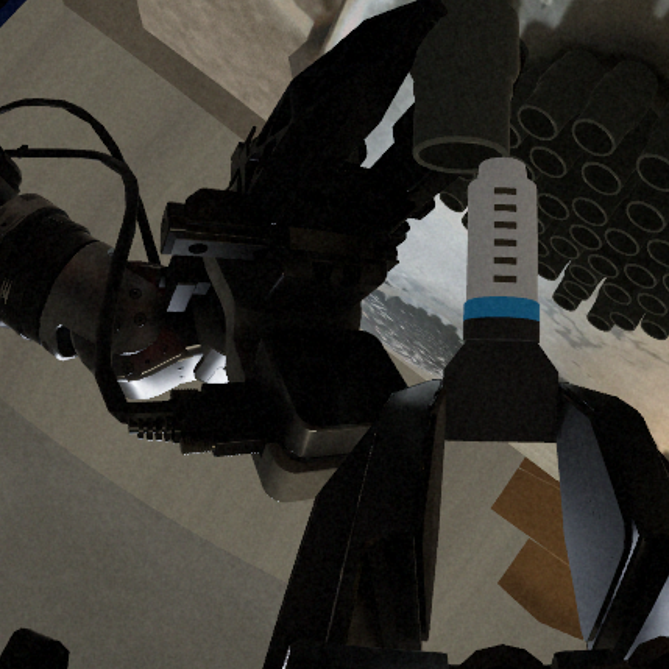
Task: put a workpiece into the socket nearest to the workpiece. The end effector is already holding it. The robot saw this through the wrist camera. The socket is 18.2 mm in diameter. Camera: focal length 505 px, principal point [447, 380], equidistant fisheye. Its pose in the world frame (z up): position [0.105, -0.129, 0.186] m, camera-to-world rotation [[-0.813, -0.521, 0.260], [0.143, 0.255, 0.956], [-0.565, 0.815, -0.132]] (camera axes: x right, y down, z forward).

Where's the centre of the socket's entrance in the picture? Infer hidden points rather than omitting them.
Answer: [460, 158]
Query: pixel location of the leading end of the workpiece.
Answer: [502, 167]
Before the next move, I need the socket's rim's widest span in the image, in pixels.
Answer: 85 px
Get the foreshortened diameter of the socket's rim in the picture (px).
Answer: 31 px
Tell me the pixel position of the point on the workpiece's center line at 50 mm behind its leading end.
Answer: [500, 401]
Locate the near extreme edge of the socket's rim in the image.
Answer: [459, 141]
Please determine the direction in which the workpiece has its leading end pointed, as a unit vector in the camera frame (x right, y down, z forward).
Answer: [0.02, -1.00, 0.01]
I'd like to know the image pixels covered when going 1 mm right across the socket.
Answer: 4.6
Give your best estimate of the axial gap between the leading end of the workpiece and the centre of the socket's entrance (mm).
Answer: 2 mm
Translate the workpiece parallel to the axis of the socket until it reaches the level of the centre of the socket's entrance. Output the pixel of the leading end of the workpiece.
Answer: [502, 159]
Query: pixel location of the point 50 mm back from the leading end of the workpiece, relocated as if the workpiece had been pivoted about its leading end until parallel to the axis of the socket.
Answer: [496, 400]
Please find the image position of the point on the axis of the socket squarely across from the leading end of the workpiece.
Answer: [460, 166]
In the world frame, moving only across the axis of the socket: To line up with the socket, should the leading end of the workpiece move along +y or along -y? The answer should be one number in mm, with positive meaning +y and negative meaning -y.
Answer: -1
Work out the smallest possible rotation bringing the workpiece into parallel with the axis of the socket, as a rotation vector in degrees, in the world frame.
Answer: [-3, 1, -2]
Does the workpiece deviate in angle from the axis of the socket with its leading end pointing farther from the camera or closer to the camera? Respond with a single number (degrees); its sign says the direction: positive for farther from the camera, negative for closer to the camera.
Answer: 4
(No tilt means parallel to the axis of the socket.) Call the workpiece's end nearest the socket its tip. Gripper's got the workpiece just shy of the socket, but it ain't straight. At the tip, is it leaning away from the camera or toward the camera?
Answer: Away
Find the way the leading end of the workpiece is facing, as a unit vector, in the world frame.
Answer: [0.50, -0.25, -0.83]
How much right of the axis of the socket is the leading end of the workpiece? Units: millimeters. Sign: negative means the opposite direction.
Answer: 9
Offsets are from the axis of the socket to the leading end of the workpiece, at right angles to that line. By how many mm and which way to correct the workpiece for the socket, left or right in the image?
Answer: 9 mm left
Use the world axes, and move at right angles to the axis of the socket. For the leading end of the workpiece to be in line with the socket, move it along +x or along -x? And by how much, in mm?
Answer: +x, 8 mm
